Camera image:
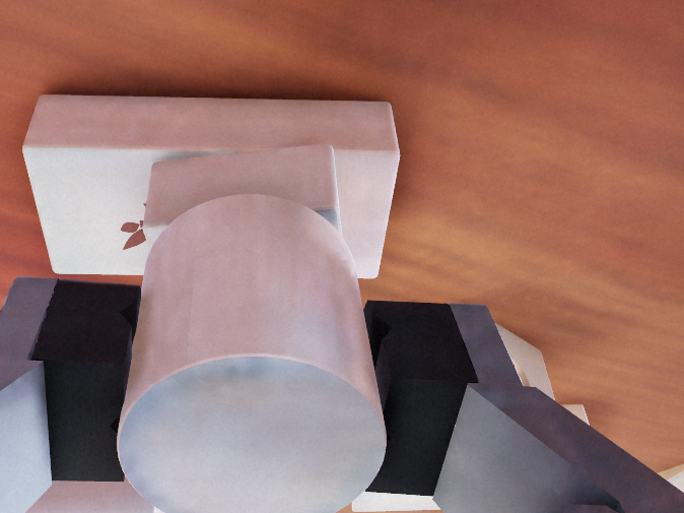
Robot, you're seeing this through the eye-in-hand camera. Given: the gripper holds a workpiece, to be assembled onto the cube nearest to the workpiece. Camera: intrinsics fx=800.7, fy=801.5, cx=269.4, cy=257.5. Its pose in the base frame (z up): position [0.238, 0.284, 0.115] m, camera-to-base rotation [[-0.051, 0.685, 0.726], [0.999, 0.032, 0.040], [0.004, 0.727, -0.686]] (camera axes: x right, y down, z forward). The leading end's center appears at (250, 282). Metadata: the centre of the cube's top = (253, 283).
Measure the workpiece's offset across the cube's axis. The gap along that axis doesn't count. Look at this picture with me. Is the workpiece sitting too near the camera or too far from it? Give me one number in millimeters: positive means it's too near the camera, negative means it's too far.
+14 mm

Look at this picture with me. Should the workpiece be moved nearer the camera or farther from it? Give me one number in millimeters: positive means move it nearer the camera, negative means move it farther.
-14 mm

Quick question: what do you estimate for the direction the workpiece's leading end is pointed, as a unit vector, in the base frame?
[0.18, -0.01, -0.98]
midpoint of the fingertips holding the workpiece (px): (250, 327)
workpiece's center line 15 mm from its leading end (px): (251, 358)

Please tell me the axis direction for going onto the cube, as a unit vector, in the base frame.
[0.00, 0.00, -1.00]

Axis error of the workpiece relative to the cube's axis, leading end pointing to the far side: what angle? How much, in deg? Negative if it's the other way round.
10.4
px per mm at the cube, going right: 6.2
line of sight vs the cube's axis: 48.5°
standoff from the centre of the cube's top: 12 mm
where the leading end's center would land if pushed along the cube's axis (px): (251, 221)
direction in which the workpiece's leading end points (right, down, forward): [-0.03, -0.59, 0.81]

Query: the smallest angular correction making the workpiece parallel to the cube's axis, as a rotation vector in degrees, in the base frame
[1, 10, 0]

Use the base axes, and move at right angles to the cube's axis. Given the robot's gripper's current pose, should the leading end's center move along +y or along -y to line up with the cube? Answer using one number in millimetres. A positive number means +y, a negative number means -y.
1
